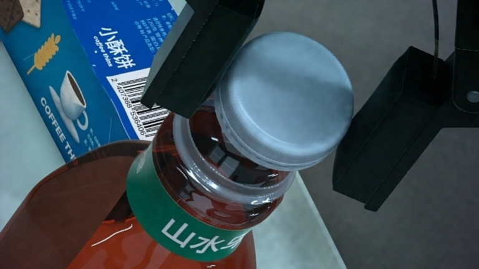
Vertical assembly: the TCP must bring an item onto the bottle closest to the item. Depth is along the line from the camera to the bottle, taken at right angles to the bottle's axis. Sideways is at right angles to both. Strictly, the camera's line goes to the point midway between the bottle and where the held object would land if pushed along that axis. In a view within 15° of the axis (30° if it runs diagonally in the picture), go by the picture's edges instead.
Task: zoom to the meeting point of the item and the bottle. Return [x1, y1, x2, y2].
[150, 0, 380, 230]
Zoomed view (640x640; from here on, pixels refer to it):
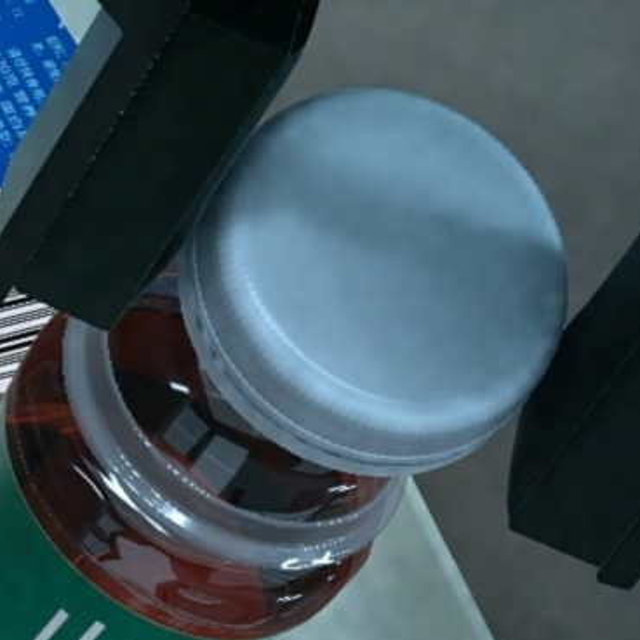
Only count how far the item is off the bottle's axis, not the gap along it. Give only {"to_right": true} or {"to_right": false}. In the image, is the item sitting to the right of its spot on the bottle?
{"to_right": true}
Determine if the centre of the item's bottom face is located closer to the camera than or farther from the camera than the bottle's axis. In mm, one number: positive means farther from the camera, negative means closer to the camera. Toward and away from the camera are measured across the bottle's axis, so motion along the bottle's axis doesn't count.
2.2
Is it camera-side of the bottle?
No.
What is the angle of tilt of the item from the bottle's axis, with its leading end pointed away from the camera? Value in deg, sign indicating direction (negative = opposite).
14
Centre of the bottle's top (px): (299, 329)
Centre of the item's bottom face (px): (358, 297)
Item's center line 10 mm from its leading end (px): (393, 260)
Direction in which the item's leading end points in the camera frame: [-0.33, 0.37, 0.87]
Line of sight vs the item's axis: 31 degrees
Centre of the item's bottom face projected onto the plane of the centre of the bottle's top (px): (327, 333)
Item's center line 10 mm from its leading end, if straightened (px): (403, 244)
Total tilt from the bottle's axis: 14 degrees
